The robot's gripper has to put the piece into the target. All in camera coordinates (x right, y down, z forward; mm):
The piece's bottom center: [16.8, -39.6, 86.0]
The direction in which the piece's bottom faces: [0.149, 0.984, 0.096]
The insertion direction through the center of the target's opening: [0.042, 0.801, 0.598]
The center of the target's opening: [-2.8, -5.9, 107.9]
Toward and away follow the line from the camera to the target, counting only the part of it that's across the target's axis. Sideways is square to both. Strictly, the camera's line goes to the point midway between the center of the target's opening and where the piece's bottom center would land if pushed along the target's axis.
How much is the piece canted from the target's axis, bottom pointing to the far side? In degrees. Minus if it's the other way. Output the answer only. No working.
-30.6
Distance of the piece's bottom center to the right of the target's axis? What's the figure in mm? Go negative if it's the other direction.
+21
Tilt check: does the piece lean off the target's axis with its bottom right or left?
Right
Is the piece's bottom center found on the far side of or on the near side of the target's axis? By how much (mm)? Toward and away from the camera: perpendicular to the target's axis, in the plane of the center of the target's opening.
Far side, 4 mm
